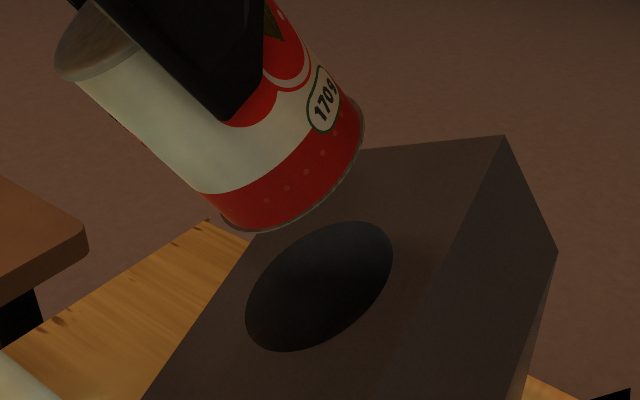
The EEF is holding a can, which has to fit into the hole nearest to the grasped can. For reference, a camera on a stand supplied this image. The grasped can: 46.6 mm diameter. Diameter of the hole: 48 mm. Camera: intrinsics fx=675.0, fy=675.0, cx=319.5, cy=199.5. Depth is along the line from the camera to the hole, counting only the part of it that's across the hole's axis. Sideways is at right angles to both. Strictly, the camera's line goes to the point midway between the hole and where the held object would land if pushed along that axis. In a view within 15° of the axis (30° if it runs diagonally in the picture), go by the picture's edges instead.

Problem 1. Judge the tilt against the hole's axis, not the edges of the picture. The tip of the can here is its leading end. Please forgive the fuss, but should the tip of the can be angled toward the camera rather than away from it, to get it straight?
Yes

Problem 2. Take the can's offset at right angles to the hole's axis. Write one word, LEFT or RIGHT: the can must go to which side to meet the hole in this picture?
LEFT

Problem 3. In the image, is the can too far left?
No

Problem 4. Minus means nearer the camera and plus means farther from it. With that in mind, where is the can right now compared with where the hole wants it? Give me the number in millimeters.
+4.2 mm

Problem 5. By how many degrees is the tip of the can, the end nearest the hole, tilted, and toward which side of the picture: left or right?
7° to the right

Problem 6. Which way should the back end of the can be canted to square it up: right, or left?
It should be canted right.

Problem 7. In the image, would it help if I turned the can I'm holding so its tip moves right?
No
